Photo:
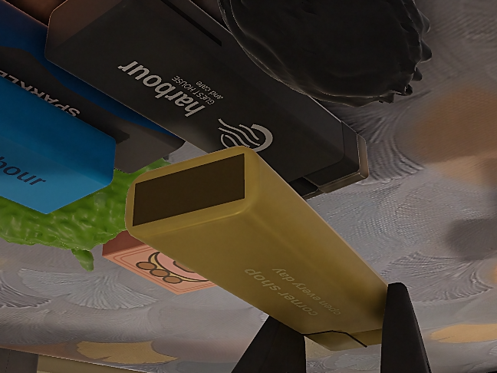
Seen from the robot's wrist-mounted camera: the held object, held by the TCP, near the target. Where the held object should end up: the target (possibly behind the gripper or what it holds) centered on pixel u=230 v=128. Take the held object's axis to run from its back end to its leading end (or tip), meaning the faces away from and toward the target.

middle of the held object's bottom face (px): (296, 245)
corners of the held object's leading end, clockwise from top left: (130, 172), (249, 137), (404, 293), (323, 307)
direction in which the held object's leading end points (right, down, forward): [-0.03, -0.90, 0.42]
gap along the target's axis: 2.80 cm
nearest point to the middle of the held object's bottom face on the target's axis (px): (230, 246)
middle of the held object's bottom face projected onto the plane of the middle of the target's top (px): (290, 129)

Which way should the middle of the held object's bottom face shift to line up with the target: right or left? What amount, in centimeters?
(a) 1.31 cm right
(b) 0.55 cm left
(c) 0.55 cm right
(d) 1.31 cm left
d

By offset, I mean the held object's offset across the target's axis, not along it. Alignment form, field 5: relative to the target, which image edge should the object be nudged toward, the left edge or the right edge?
Left edge

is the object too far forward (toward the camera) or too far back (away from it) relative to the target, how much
too far back, 0.7 mm

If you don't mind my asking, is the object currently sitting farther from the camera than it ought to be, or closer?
farther

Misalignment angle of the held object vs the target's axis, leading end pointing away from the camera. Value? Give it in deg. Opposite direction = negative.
-1.1

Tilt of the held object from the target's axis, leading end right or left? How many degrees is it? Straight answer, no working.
0.2° right

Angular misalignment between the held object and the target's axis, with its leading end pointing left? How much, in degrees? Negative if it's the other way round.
-0.2

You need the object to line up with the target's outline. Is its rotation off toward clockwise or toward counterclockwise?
It's off toward clockwise.
